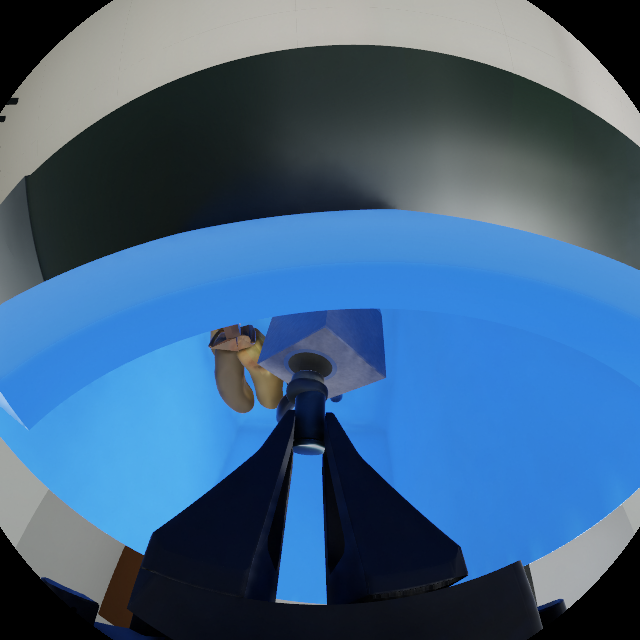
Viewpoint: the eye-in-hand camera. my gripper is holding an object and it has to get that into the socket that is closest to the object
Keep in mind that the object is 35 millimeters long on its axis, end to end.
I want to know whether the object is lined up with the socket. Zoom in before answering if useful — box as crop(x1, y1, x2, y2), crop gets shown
crop(250, 320, 390, 460)
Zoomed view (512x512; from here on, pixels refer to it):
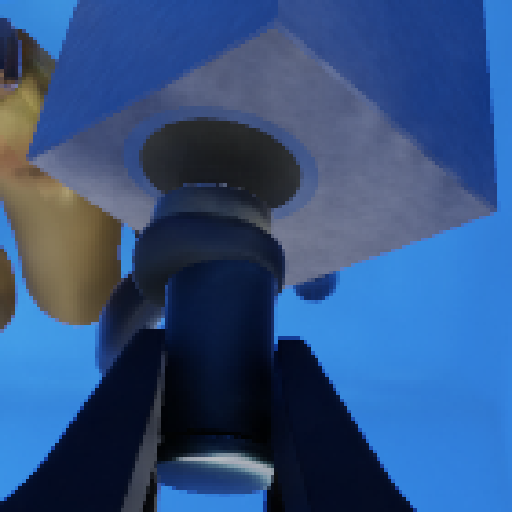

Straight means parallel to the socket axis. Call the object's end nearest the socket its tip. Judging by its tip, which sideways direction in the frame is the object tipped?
Left

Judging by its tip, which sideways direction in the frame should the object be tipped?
Right

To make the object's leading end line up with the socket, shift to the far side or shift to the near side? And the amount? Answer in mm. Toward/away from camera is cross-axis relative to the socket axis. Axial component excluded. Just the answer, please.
0.2 mm to the far side

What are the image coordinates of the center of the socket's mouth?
[219, 170]

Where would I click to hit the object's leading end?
[212, 208]

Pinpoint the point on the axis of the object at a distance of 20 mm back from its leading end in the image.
[203, 354]

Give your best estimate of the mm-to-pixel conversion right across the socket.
7.8

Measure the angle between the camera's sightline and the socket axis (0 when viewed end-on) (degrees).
55

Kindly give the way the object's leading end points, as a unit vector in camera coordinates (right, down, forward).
[0.03, -0.71, 0.71]

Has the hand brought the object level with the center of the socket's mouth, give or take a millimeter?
no

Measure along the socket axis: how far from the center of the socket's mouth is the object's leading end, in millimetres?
6.2 mm

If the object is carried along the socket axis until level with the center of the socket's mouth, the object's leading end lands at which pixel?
[219, 169]

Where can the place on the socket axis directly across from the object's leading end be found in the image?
[213, 210]

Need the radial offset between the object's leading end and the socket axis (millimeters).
0.3
